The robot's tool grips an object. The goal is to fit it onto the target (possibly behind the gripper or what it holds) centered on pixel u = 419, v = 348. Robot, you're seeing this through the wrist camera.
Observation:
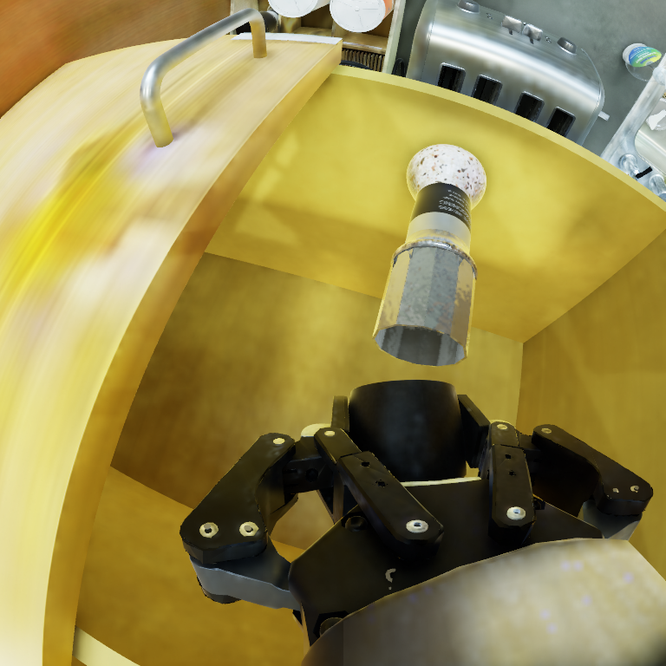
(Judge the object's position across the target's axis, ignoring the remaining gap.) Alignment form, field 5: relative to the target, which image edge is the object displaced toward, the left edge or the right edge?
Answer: Left edge

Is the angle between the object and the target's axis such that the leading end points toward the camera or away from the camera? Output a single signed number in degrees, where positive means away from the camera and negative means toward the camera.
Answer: -5

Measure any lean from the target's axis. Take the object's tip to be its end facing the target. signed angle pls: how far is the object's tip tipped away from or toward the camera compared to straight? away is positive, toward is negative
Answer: -5°

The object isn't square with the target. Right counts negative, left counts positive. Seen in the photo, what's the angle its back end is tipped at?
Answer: -15°
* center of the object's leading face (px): (403, 390)
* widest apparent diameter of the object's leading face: 105 px
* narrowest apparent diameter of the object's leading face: 19 px
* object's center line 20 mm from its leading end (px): (404, 431)
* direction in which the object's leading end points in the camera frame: [0.01, -0.94, 0.35]
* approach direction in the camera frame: [0.28, -0.88, 0.38]
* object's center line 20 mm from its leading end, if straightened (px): (393, 430)
